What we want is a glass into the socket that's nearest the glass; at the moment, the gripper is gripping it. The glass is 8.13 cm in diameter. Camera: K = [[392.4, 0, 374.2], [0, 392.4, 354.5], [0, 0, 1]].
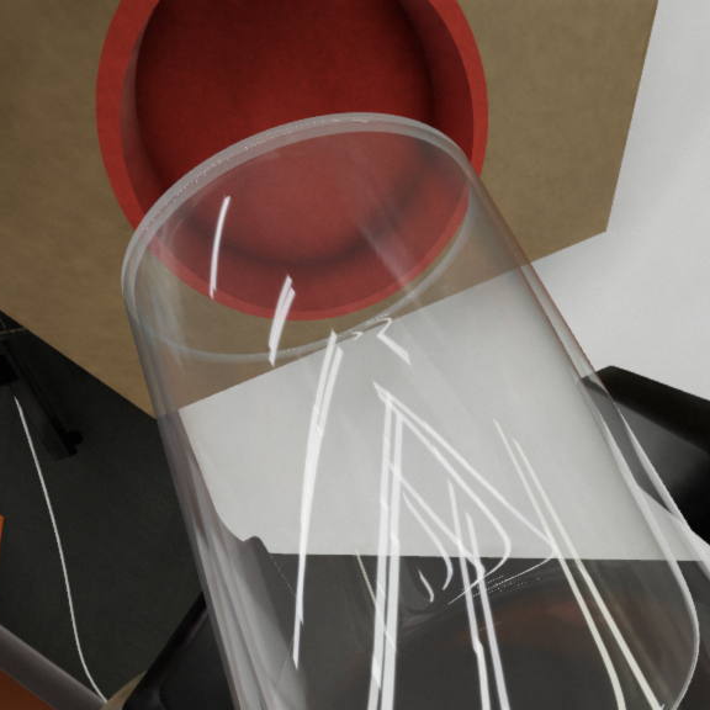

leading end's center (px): (318, 272)
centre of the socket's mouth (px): (318, 179)
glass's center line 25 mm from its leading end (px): (358, 363)
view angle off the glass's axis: 58 degrees
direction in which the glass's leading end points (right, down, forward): [-0.39, -0.87, 0.30]
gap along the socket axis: 18.1 mm
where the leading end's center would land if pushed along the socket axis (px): (306, 234)
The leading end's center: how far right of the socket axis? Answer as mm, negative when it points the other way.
-8.1
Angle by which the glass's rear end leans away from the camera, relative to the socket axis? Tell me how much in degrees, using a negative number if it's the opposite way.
23
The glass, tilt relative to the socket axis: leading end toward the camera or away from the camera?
toward
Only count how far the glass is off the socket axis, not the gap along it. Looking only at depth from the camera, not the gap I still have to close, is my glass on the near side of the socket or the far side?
It's on the far side.
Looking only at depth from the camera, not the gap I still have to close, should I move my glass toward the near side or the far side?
Toward the near side.
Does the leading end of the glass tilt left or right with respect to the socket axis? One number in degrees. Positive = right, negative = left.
-2
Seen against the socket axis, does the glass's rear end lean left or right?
right
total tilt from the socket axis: 23 degrees
